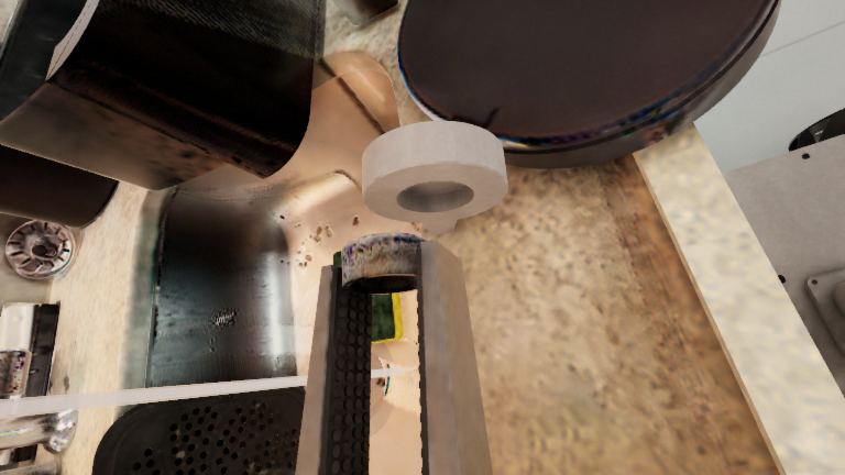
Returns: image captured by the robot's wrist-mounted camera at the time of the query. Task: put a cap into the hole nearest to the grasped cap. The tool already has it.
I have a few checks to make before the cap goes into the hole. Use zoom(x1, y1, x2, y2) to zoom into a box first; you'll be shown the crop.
zoom(110, 0, 480, 370)
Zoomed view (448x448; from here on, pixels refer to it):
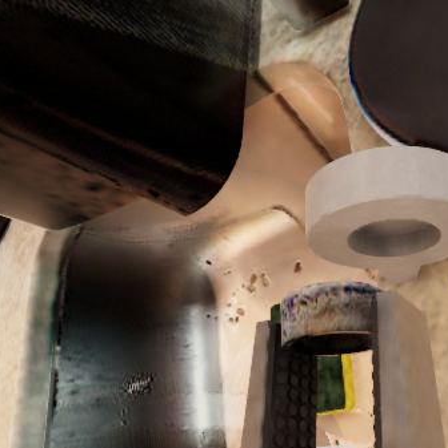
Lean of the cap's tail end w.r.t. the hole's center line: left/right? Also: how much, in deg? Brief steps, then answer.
Leading end at (334, 296)
10 mm back along its center line: (336, 331)
If it were straight, that would be at (335, 331)
The difference has a component of 1.3 px right
At about 3.69 px/mm, that's 1.3 / 3.69 = 0.4 mm
Its tail end leans asin(0.4 / 10) = 2° that way, so its leading end points left
So: 2° right
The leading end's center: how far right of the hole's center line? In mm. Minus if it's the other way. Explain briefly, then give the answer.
Leading end at (334, 296), hole at (393, 239)
Gap along the axis ≈ 23.0 mm
Pushed straight in, it lands at (332, 221)
Its miss has a component of 60.5 px left
Scale that way ≈ 3.22 px/mm
Offset = 60.5 / 3.22 = 18.8 mm
So: -18.8
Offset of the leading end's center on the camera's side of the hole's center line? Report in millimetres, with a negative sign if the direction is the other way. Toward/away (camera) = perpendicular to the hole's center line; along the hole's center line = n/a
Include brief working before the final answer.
Leading end at (334, 296), hole at (393, 239)
Gap along the axis ≈ 23.0 mm
Pushed straight in, it lands at (332, 221)
Its miss has a component of 21.0 px towards the camera
Scale that way ≈ 1.36 px/mm
Offset = 21.0 / 1.36 = 15.4 mm
So: +15.4
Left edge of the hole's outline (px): (346, 242)
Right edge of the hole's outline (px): (440, 237)
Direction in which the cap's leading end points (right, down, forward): [-0.09, -0.95, 0.29]
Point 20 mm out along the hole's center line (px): (398, 298)
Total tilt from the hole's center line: 2°
